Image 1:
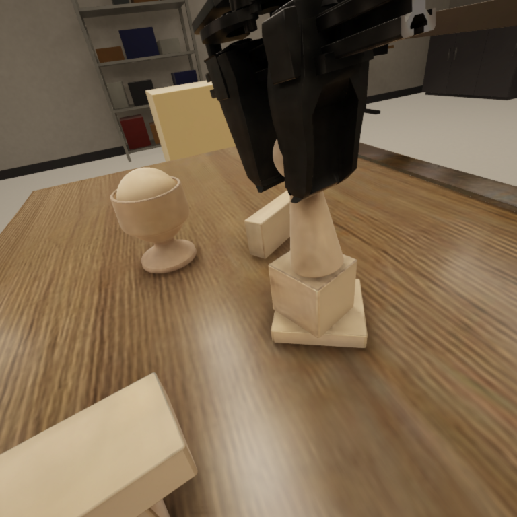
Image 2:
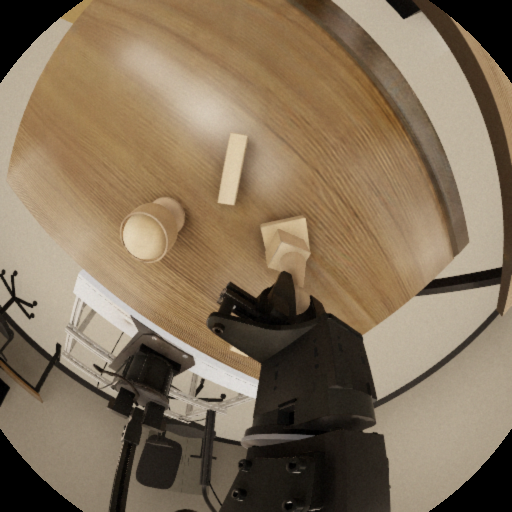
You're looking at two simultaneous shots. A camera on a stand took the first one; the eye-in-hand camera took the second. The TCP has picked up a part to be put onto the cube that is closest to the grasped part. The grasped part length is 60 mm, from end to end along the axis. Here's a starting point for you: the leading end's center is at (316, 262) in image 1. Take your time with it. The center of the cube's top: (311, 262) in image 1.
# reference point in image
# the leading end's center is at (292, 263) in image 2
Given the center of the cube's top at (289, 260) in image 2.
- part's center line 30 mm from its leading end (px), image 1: (307, 202)
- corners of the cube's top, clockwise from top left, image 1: (266, 264), (306, 239), (358, 259), (318, 291)
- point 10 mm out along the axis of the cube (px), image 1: (311, 244)
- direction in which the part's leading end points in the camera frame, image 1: [0.23, 0.82, 0.52]
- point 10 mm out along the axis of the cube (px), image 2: (290, 266)
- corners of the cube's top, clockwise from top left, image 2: (281, 240), (311, 253), (295, 278), (266, 267)
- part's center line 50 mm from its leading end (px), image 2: (295, 300)
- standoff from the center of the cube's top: 0.002 m
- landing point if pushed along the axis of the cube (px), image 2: (292, 262)
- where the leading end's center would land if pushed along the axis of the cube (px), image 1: (316, 265)
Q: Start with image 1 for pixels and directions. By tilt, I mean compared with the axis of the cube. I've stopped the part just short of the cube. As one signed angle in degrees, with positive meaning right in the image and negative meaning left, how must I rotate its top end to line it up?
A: 6°
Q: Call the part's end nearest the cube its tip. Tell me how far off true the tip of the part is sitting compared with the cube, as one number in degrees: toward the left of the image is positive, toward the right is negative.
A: -6°
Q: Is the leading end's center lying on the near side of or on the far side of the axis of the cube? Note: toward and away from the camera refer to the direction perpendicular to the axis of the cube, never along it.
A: near side
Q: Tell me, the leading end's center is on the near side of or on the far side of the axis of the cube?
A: near side
